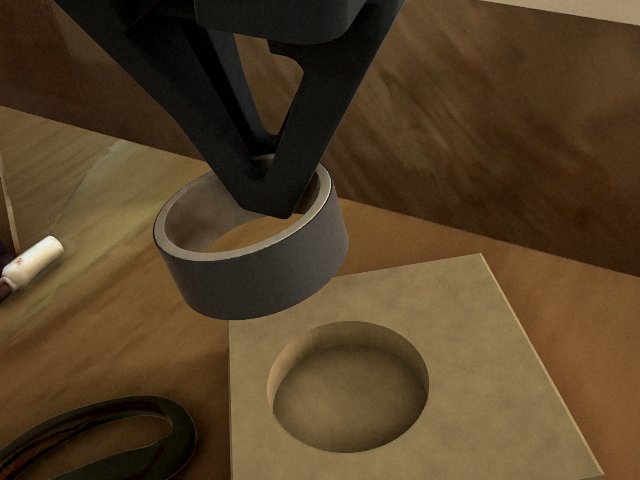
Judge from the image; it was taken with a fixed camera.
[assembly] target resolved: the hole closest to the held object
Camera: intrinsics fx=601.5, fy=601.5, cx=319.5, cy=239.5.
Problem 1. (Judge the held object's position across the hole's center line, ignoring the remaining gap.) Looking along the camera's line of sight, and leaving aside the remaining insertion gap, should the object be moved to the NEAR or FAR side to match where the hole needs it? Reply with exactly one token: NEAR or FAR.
NEAR
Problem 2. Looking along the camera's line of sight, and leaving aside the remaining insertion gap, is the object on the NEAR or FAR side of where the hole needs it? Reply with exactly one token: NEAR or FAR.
FAR
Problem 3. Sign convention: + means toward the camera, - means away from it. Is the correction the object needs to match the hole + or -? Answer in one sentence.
The correction is +.
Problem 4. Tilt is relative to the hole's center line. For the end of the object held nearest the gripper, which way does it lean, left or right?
left
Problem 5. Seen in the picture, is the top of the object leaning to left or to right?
left
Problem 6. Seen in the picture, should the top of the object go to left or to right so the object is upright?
right
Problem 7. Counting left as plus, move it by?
-17 mm
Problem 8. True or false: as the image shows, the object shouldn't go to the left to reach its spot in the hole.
True
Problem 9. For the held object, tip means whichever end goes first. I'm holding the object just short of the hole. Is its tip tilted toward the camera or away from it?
Toward the camera.
